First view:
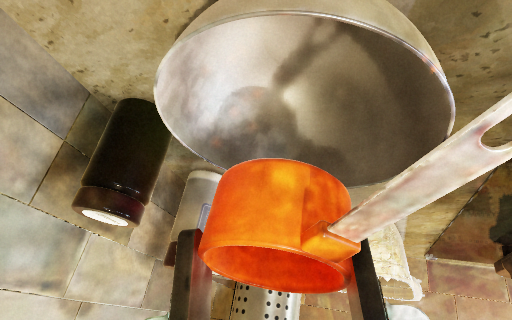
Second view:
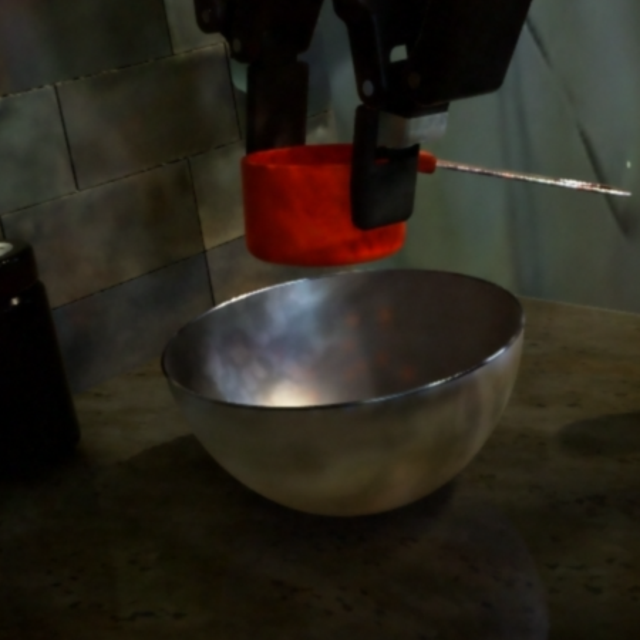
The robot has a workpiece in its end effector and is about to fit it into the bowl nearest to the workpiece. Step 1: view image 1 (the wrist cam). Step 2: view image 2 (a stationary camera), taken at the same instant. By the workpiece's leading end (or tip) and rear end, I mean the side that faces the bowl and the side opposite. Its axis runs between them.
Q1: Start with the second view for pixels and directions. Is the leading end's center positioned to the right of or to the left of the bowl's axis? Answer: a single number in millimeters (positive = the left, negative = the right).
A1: 0
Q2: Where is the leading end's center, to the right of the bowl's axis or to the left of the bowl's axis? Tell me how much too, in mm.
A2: 0 mm
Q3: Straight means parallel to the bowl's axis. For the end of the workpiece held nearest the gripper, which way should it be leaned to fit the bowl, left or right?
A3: left
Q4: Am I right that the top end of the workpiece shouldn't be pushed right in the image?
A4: Yes
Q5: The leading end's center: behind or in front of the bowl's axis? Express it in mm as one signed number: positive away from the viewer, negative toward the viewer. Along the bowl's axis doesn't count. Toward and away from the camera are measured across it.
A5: 0
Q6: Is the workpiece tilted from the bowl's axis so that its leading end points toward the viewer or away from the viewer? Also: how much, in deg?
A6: Toward, 4°
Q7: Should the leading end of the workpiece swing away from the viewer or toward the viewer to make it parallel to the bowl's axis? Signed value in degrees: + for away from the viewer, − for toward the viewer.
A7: 4
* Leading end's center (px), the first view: [283, 192]
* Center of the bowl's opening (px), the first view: [291, 134]
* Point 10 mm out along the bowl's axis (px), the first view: [288, 154]
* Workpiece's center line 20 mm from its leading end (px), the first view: [276, 239]
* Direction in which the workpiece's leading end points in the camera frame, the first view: [0.18, -0.81, 0.56]
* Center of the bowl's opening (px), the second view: [337, 327]
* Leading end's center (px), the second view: [325, 251]
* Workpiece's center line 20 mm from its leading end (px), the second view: [323, 190]
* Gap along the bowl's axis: 27 mm
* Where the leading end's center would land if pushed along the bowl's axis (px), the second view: [336, 328]
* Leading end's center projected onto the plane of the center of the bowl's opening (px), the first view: [291, 134]
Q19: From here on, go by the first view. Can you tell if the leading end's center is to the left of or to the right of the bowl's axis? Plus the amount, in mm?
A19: 0 mm
